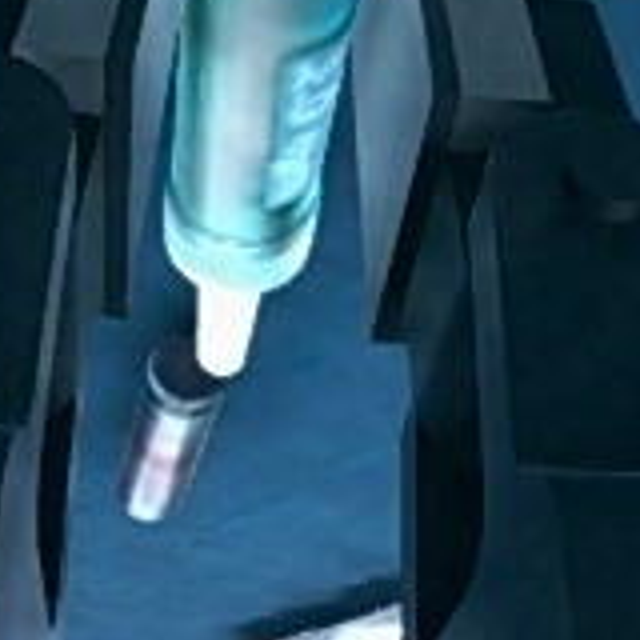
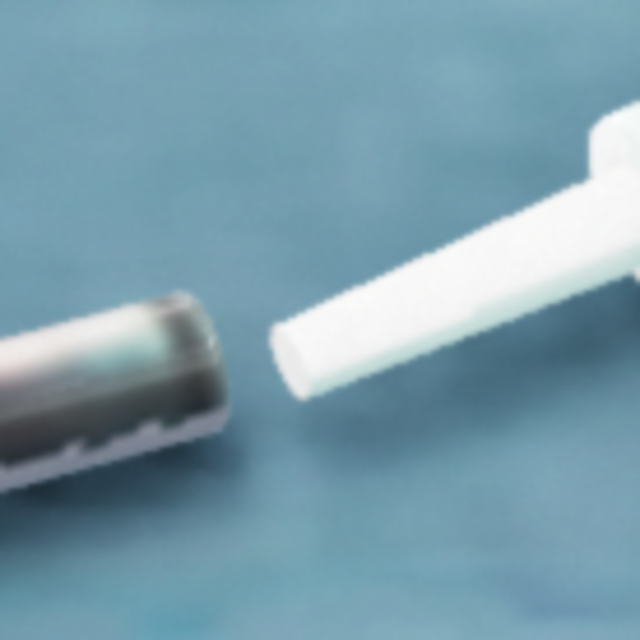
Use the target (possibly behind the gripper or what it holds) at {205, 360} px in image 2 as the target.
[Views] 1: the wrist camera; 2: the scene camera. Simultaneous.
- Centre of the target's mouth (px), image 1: x=189, y=368
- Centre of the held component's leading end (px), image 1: x=220, y=355
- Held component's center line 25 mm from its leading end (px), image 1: x=233, y=259
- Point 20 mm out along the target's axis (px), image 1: x=214, y=290
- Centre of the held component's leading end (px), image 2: x=290, y=362
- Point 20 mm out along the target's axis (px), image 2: x=449, y=293
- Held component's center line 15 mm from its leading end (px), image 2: x=462, y=289
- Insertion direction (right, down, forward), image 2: [-0.92, 0.24, -0.32]
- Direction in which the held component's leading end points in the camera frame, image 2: [-0.86, 0.36, -0.36]
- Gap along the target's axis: 5.5 mm
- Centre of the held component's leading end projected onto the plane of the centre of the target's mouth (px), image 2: x=222, y=381
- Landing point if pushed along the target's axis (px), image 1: x=213, y=374

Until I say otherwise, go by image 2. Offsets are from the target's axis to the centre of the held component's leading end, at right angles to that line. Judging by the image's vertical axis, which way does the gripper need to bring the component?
Up

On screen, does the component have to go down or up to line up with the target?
Up

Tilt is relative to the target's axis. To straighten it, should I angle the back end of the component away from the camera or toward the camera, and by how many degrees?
Toward the camera, 2 degrees

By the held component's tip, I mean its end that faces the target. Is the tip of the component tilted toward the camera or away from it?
toward

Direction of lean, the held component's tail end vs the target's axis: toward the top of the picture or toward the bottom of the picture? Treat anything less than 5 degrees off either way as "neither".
Up

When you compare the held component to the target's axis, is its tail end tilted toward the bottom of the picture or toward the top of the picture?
Up

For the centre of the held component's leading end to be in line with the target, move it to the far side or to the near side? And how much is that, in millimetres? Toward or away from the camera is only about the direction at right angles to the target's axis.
2.8 mm to the far side

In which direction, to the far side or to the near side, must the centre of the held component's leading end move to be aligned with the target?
Far side
